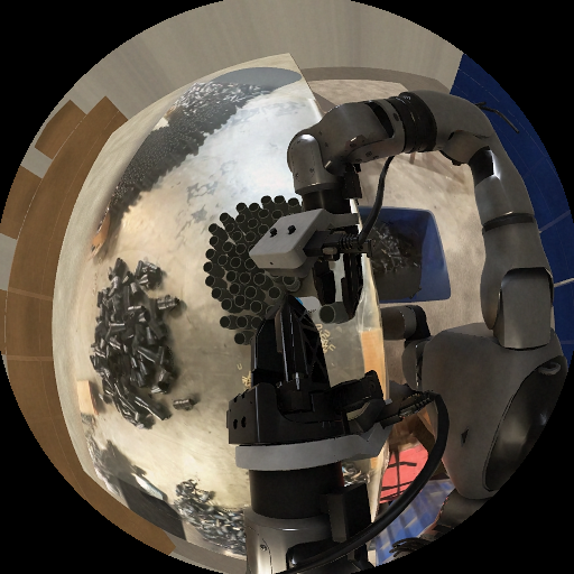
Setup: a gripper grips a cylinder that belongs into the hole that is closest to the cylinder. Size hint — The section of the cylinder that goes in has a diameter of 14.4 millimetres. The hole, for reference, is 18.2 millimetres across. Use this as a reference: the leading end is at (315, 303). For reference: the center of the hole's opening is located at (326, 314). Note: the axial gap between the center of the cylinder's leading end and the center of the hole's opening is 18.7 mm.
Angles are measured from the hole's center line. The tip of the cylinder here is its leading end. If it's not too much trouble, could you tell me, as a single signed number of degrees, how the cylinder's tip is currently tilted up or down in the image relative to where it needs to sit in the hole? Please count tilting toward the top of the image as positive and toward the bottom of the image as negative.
+2°

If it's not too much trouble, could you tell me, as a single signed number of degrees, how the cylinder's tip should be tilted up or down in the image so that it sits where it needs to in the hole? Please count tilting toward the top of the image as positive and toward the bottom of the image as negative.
-2°

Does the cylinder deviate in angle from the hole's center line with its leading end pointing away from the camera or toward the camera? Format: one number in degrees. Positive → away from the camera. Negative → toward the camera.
2

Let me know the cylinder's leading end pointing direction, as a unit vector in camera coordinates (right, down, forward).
[0.66, -0.02, 0.75]

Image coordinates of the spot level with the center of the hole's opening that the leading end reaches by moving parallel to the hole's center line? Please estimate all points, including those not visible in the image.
(325, 302)
